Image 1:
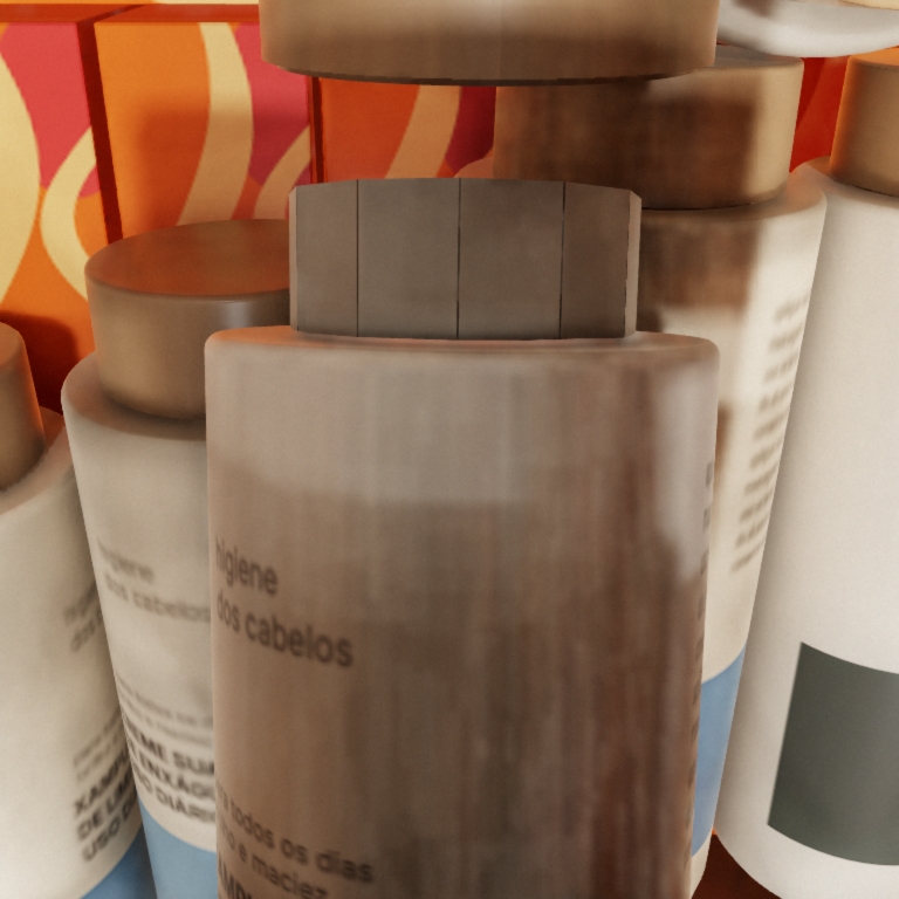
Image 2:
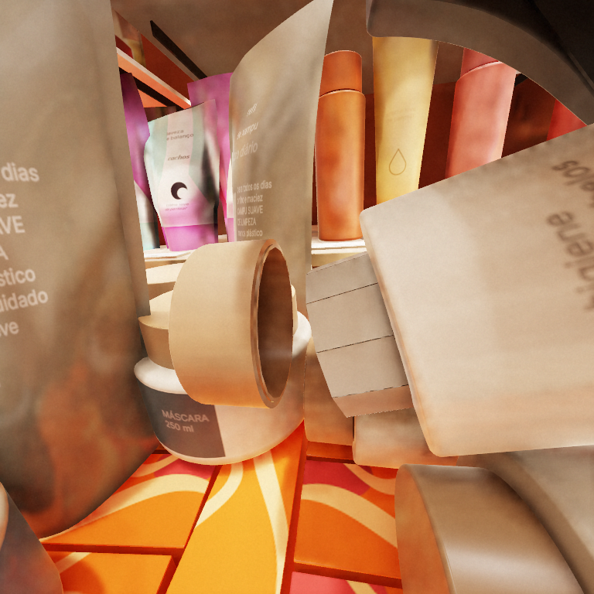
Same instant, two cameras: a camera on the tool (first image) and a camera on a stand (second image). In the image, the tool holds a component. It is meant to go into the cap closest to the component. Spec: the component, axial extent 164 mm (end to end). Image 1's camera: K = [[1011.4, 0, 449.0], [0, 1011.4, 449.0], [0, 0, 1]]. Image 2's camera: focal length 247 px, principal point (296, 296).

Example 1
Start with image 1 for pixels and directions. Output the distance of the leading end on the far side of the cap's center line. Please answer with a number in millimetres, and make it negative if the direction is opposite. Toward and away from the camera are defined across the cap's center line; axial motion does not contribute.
4
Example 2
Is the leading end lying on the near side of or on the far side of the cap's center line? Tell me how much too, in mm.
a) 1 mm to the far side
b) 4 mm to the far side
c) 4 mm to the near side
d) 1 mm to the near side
b
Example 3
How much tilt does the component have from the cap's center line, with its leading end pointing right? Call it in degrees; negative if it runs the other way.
0
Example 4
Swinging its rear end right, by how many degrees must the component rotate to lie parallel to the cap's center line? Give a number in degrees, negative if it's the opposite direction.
0
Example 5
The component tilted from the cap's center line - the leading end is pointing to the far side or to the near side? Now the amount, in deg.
far side, 16°
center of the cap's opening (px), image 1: (486, 63)
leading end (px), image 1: (464, 195)
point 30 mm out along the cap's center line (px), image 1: (481, 338)
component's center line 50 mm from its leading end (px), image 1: (456, 618)
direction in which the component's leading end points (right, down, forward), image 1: [0.02, -0.99, -0.16]
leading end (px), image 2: (331, 337)
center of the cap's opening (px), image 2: (280, 320)
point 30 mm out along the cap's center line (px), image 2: (390, 319)
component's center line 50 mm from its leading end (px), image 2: (552, 285)
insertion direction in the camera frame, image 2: [-0.99, 0.03, 0.16]
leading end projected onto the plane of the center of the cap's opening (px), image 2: (280, 337)
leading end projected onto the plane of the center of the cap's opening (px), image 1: (465, 59)
